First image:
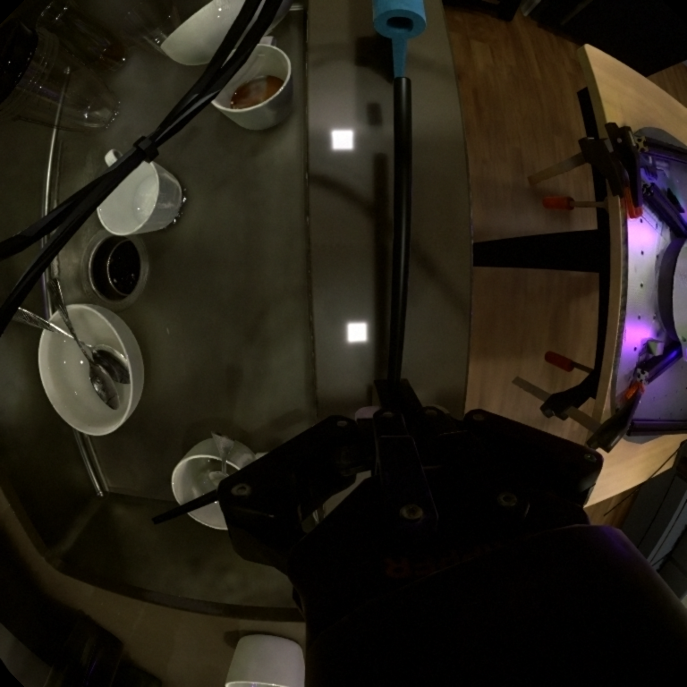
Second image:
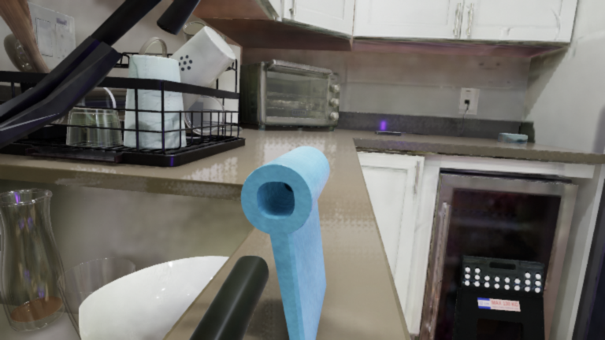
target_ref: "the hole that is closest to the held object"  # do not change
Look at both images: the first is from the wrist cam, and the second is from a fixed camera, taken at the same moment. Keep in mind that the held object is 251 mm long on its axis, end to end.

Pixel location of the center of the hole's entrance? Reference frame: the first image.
(399, 25)
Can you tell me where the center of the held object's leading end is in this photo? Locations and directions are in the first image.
(401, 78)
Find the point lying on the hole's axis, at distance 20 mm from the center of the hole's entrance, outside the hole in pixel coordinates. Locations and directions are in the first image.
(402, 56)
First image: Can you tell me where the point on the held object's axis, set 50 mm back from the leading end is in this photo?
(402, 183)
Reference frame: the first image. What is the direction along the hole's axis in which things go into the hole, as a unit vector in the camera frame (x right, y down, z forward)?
[0.01, -0.97, -0.23]
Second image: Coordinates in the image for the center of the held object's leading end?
(254, 266)
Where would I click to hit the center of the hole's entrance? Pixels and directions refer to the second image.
(275, 200)
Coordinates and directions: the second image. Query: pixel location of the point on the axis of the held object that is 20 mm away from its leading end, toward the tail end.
(222, 328)
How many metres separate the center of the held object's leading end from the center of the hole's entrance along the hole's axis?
0.0262 m
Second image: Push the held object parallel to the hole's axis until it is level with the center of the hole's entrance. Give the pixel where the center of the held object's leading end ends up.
(279, 230)
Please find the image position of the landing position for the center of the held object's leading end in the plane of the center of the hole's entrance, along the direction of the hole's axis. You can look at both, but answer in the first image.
(399, 37)
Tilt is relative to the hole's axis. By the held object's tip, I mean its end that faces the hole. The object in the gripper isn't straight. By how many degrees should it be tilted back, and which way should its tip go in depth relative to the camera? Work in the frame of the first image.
8°, tip away from the camera
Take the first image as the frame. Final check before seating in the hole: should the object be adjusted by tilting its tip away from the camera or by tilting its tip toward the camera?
It should be adjusted by tilting its tip 8° away from the camera.
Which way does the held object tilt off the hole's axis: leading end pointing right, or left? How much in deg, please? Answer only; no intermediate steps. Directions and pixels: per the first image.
Right, 1°
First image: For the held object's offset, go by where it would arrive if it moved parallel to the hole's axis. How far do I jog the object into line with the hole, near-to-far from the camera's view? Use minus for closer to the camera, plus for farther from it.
-9.7 mm
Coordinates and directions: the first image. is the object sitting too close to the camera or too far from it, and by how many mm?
too far from the camera, 9.7 mm
